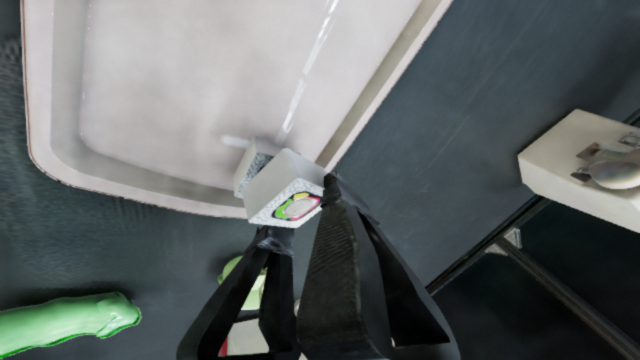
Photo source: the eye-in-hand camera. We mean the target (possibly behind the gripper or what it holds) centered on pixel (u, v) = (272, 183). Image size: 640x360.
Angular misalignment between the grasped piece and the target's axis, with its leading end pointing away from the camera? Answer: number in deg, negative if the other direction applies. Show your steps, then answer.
If it were straight, the grasped piece would be seen about 39° from end-on
It's seen about 54° from end-on
Its tail end leans 54 - 39 = 15° further from the camera, so its leading end points nearer to the camera
Final answer: -15
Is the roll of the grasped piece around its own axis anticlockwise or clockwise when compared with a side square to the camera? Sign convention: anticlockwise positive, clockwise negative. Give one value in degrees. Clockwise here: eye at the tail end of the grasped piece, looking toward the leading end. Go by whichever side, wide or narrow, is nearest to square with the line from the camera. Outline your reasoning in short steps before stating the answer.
Across its leading end, its midline runs from [265, 196] to [307, 158]
Square to the camera, that would run from [255, 190] to [314, 167]
So it's rolled about 33° anticlockwise
Final answer: 33
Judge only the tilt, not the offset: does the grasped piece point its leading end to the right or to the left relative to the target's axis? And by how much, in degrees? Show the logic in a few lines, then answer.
Leading end at [285, 178]
20 mm back along its center line: [296, 206]
If it were straight, that would be at [293, 201]
The difference has a component of 1.9 px to the right
At about 1.91 px/mm, that's 1.9 / 1.91 = 1.0 mm
Its tail end leans asin(1.0 / 20) = 3° that way, so its leading end points to the left
Final answer: Left, 3°
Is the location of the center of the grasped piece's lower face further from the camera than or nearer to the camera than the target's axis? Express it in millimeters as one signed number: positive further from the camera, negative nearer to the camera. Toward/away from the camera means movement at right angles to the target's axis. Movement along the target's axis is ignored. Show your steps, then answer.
Leading end at [285, 178], target at [272, 183]
Gap along the axis ≈ 11.0 mm
Pushed straight on, it lands at [282, 168]
Its miss has a component of 11.9 px nearer to the camera
Scale that way ≈ 1.24 px/mm
Offset = 11.9 / 1.24 = 9.6 mm
Final answer: -9.6
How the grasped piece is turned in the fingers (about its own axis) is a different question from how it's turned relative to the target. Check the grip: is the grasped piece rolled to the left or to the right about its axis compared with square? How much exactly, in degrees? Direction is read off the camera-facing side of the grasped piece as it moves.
Right, 5°
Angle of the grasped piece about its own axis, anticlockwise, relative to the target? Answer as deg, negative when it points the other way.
-12
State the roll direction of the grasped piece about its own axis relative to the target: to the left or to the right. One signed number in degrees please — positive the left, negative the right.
-12
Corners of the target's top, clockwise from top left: [257, 150], [310, 169], [284, 208], [232, 197]
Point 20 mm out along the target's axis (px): [278, 204]
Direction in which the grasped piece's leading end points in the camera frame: [-0.39, -0.75, 0.53]
